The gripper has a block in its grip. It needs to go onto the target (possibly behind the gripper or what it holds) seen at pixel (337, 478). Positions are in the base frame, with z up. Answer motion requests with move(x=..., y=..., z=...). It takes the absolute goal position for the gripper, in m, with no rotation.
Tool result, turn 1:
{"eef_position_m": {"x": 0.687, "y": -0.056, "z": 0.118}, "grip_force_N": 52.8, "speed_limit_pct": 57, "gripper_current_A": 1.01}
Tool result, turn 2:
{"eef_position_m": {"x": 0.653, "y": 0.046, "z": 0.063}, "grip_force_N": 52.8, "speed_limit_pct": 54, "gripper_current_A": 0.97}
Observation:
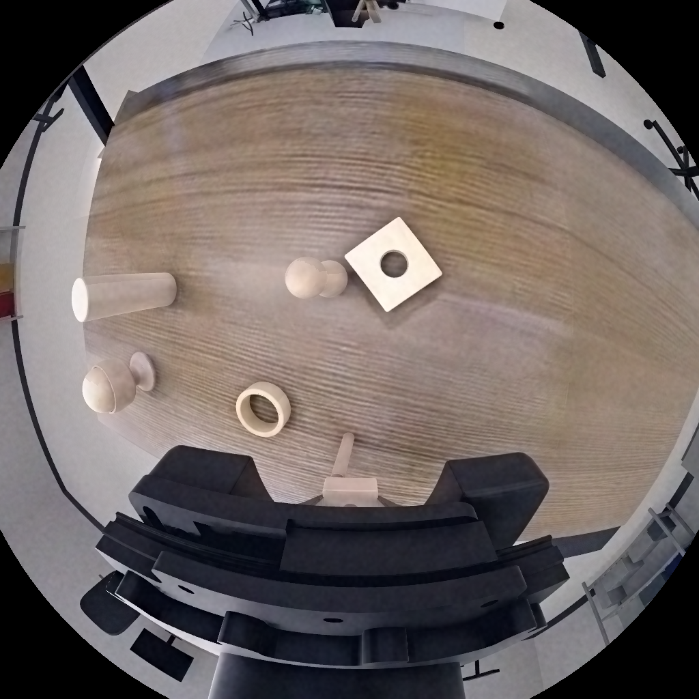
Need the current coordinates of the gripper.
{"x": 0.653, "y": 0.046, "z": 0.063}
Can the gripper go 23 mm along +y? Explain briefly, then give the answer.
Now at {"x": 0.653, "y": 0.046, "z": 0.063}
Move by {"x": 0.000, "y": 0.023, "z": 0.000}
x: 0.653 + 0.000 = 0.653
y: 0.046 + 0.023 = 0.069
z: 0.063 + 0.000 = 0.063
Answer: move(x=0.653, y=0.069, z=0.063)
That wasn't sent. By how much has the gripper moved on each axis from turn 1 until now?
{"x": -0.034, "y": 0.102, "z": -0.055}
